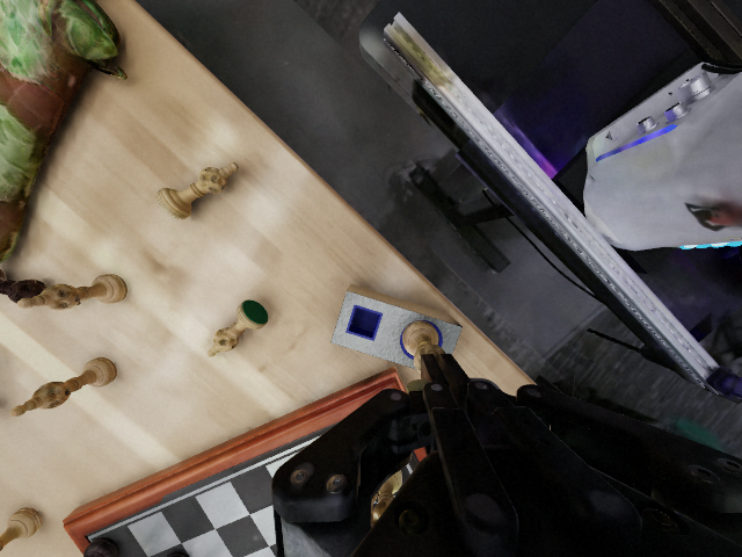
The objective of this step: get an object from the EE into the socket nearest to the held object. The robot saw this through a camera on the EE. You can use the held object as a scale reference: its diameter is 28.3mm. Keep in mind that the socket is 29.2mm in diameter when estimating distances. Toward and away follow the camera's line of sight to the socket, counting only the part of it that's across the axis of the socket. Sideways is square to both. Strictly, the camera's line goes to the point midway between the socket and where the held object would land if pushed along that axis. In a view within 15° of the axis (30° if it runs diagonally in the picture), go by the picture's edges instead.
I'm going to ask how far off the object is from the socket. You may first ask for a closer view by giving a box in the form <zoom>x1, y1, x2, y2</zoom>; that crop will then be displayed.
<zoom>370, 290, 490, 410</zoom>
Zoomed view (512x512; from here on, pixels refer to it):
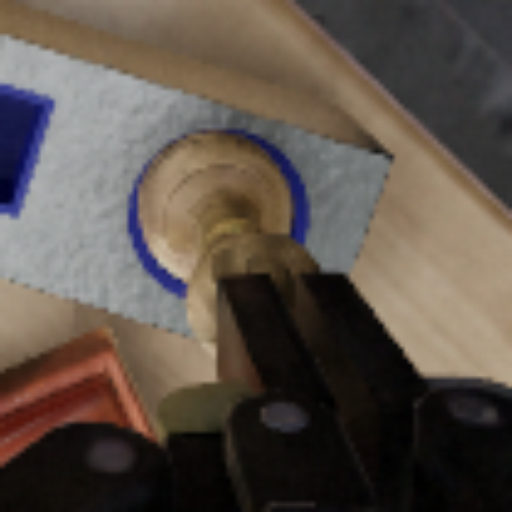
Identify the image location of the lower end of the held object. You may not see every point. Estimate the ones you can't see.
[211, 201]
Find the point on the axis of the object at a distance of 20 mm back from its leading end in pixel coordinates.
[230, 243]
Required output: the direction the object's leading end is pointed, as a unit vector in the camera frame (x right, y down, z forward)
[0.01, -0.14, 0.99]
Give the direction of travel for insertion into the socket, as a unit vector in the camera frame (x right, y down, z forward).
[0.02, -0.12, 0.99]
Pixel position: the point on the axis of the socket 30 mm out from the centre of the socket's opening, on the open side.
[248, 281]
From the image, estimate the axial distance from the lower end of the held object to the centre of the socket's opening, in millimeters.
2
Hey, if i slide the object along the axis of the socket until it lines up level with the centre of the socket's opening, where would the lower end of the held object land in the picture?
[209, 198]
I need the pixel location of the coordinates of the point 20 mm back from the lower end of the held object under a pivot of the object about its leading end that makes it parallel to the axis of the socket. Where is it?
[229, 241]
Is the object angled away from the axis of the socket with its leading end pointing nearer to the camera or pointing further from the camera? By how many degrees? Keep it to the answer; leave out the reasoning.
1 deg nearer
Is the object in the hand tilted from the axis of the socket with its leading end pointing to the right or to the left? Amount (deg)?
0 deg
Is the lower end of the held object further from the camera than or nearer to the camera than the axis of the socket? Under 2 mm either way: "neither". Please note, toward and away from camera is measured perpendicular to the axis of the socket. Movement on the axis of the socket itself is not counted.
nearer
